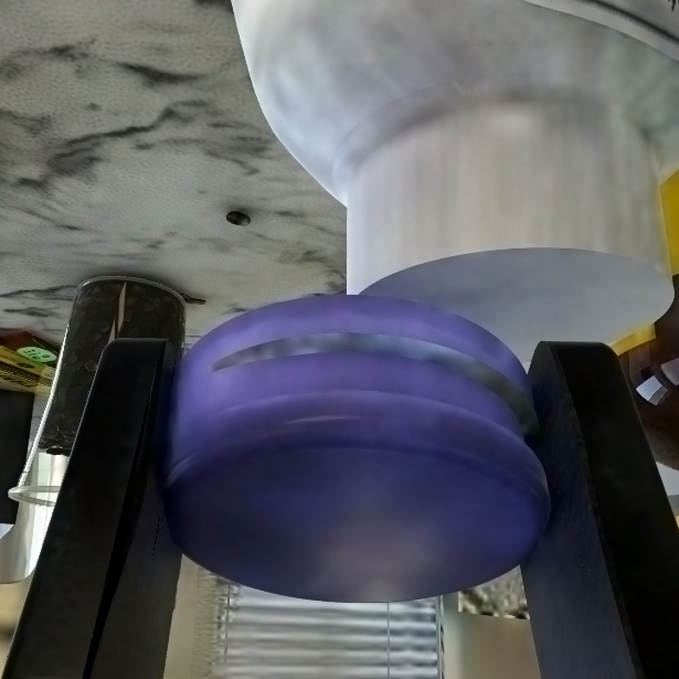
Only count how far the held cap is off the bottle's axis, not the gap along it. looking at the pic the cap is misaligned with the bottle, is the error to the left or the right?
to the left
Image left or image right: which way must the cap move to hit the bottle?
Image right
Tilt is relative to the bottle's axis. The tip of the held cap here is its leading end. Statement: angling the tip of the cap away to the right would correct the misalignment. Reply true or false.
true
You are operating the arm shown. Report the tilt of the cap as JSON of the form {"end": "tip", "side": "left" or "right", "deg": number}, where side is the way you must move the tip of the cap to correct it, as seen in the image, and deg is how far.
{"end": "tip", "side": "right", "deg": 3.0}
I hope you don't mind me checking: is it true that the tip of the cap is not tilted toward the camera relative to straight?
Yes
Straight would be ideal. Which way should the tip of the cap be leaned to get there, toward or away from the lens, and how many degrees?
Toward the lens, 19.1°
